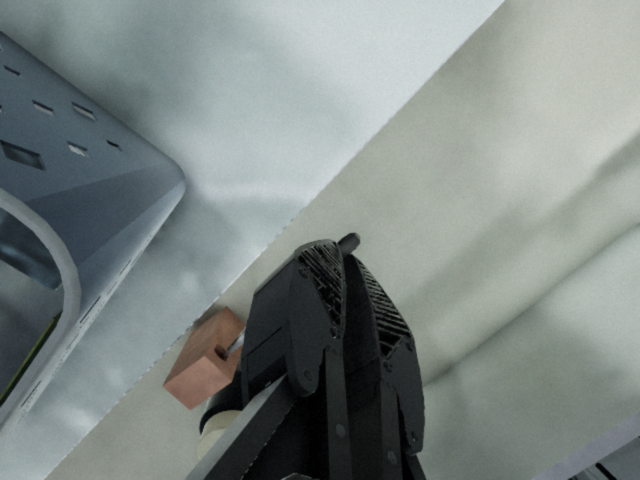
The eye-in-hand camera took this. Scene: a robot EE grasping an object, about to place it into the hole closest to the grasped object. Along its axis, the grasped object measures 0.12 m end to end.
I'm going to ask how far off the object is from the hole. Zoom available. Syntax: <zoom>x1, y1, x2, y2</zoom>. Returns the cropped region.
<zoom>190, 320, 290, 420</zoom>
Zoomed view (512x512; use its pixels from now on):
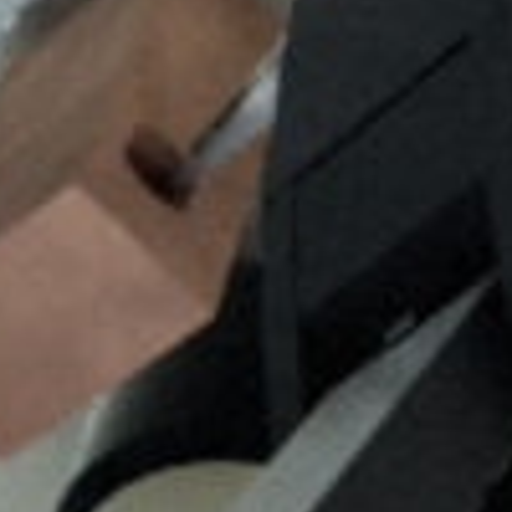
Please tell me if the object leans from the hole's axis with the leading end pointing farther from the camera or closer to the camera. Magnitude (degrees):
Farther, 14 deg
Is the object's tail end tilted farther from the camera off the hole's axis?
No
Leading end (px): x=183, y=168
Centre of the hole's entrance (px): x=161, y=167
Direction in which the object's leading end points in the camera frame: [-0.66, 0.61, 0.44]
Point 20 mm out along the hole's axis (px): x=280, y=82
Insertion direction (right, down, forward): [-0.78, 0.58, 0.22]
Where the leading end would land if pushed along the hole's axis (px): x=168, y=178
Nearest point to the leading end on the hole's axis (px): x=175, y=156
